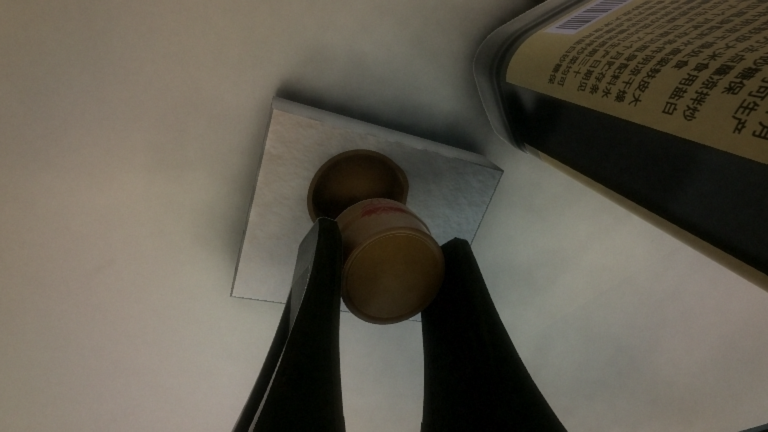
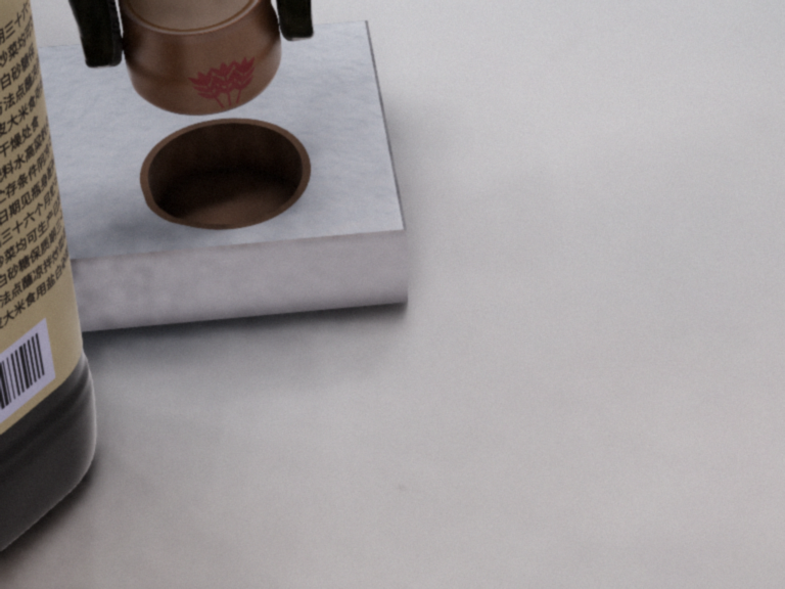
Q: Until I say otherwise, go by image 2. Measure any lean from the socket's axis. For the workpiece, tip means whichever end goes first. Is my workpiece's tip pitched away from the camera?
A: Yes.
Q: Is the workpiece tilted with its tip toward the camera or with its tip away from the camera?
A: It's tilted 4° with its tip away from the camera.
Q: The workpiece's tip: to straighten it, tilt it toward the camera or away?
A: Toward, by 4°.
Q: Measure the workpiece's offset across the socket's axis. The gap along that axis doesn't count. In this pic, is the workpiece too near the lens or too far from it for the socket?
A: Too far
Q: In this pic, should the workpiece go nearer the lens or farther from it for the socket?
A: Nearer
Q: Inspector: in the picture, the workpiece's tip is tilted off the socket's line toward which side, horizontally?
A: Right
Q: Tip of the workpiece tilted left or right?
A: Right
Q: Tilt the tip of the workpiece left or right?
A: Left
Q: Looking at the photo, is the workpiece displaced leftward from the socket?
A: Yes
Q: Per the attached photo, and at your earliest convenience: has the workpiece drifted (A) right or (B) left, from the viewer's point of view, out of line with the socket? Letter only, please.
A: B
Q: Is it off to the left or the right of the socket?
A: left
